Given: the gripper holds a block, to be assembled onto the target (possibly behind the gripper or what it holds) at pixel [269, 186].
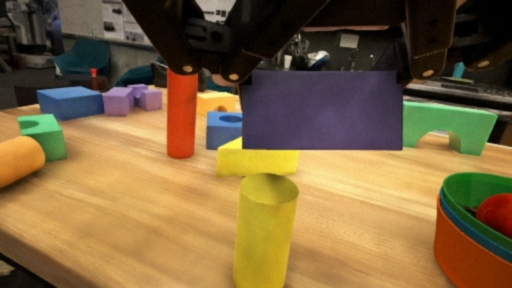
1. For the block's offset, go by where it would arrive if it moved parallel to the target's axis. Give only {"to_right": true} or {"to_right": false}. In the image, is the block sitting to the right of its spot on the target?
{"to_right": true}
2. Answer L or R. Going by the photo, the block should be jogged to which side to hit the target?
L
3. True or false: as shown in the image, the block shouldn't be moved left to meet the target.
False
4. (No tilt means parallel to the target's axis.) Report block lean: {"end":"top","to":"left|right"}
{"end":"top","to":"left"}
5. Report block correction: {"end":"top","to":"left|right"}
{"end":"top","to":"right"}
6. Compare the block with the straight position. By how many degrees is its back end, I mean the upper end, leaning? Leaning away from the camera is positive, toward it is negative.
+21°
